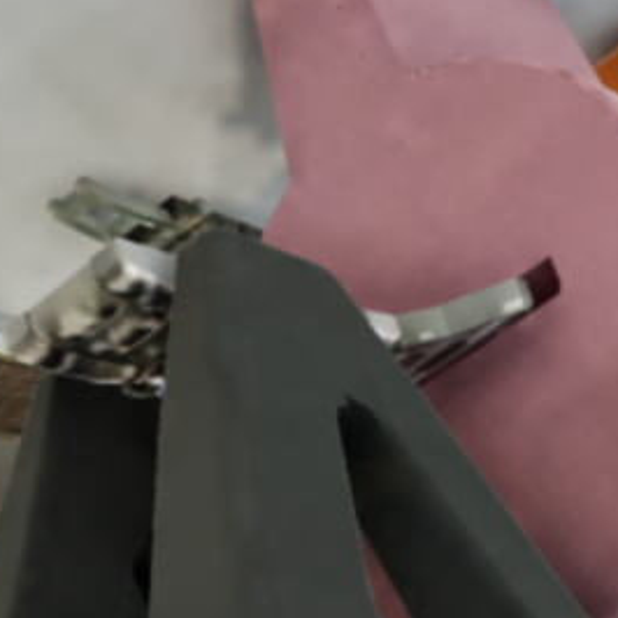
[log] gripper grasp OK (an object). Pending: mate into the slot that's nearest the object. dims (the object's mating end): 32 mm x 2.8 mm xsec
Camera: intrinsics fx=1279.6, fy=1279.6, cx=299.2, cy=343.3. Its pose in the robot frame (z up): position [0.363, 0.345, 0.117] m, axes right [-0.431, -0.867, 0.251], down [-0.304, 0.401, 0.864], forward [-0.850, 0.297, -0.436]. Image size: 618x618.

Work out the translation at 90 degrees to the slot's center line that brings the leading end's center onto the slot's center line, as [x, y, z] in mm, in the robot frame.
[0.5, -1.1, -1.6]
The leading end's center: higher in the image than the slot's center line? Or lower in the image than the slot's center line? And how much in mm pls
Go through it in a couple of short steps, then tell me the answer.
Leading end at [401, 382], slot at [424, 364]
Gap along the axis ≈ 2.5 mm
Pushed straight in, it lands at [420, 385]
Its miss has a component of 21.0 px down in the image
Scale that way ≈ 10.77 px/mm
Offset = 21.0 / 10.77 = 1.9 mm
Answer: lower, 1.9 mm
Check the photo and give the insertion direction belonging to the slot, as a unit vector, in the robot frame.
[-0.92, -0.38, 0.00]
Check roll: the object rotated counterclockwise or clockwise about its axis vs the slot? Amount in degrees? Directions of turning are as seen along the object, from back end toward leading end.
clockwise, 1°
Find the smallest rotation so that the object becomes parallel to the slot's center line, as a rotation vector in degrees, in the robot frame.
[0, -1, -1]
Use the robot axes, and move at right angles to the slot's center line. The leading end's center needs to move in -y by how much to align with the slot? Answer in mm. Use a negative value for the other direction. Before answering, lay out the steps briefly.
Move down in the image ≈ -2.0 mm, along [-0.22, 0.53, 0.82]
Move away from the camera ≈ -0.1 mm, along [-0.31, 0.75, -0.58]
y: -2.0 × 0.53 + -0.1 × 0.75 = -1.1 mm
Answer: 1.1
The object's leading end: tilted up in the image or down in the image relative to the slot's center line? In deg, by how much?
0°
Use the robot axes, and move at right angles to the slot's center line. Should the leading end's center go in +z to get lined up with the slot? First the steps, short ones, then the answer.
Move down in the image ≈ -2.0 mm, along [-0.22, 0.53, 0.82]
Move away from the camera ≈ -0.1 mm, along [-0.31, 0.75, -0.58]
z: -2.0 × 0.82 + -0.1 × -0.58 = -1.6 mm
Answer: no
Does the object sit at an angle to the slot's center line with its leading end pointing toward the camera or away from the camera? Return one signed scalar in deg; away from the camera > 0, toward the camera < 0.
-1
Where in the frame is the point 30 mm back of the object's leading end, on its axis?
[129, 337]
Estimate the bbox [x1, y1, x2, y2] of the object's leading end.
[290, 280, 535, 469]
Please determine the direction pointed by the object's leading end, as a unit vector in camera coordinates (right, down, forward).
[0.74, 0.14, 0.65]
